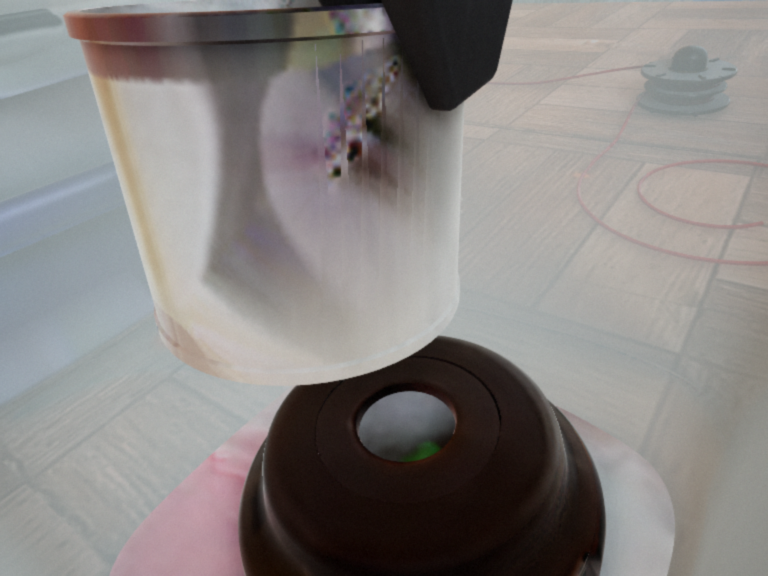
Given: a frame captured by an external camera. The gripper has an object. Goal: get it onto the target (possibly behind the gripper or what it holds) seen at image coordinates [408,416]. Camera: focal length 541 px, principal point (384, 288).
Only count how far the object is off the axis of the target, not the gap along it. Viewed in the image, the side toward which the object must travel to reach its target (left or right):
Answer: Right
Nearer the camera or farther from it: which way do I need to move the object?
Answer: Nearer the camera.
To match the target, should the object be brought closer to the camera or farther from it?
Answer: Closer
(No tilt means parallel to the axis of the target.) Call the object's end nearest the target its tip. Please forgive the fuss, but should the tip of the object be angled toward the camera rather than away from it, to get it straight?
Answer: No
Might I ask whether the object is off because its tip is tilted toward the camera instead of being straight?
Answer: Yes
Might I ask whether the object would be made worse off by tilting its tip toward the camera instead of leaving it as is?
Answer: Yes
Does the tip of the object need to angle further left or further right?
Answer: Further right
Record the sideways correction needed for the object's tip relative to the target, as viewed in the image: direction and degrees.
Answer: Right, 5°
